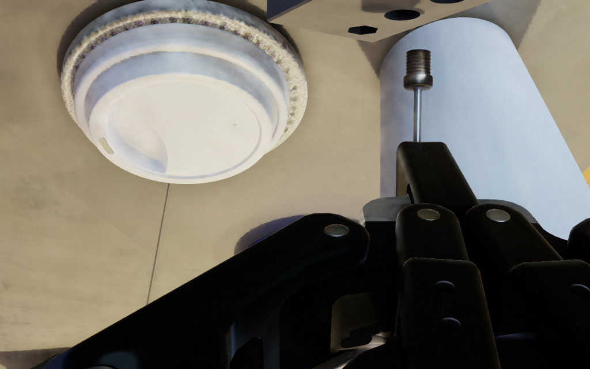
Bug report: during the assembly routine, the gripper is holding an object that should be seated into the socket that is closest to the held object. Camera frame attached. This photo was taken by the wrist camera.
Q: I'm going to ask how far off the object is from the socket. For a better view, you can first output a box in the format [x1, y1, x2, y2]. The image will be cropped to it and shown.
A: [290, 0, 520, 230]
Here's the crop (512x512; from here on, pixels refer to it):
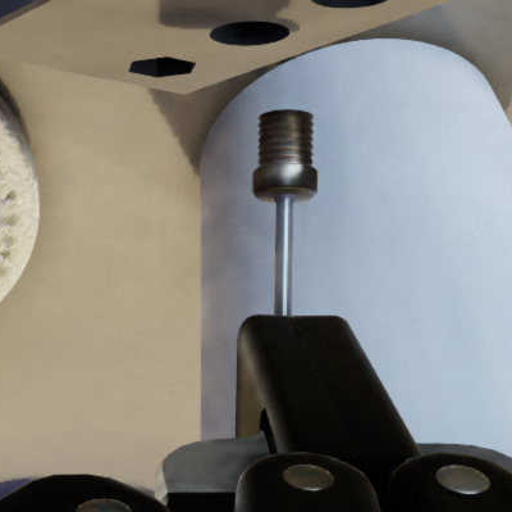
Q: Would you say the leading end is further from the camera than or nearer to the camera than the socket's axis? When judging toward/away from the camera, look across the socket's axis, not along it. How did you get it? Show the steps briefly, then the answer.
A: Leading end at (286, 117), socket at (249, 33)
Gap along the axis ≈ 10.8 mm
Pushed straight in, it lands at (286, 28)
Its miss has a component of 3.9 px nearer to the camera
Scale that way ≈ 2.56 px/mm
Offset = 3.9 / 2.56 = 1.5 mm
=> Nearer
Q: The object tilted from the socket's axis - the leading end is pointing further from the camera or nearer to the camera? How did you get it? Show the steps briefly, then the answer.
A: If it were straight, the object would be seen about 76° from end-on
It's seen about 73° from end-on
Its rear end leans 76 - 73 = 3° nearer to the camera, so its leading end points further from the camera
=> Further
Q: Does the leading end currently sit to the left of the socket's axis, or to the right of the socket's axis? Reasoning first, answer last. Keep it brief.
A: Leading end at (286, 117), socket at (249, 33)
Gap along the axis ≈ 10.8 mm
Pushed straight in, it lands at (286, 28)
Its miss has a component of 37.0 px to the right
Scale that way ≈ 8.43 px/mm
Offset = 37.0 / 8.43 = 4.4 mm
=> Right
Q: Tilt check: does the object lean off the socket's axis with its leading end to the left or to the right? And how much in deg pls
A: Right, 1°
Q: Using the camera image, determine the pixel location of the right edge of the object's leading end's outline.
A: (313, 117)
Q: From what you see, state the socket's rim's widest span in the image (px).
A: 80 px
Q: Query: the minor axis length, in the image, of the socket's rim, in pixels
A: 24 px
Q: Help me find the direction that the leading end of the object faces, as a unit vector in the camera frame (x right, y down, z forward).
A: [0.04, -0.99, 0.11]
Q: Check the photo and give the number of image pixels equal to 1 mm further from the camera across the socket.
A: 2.5
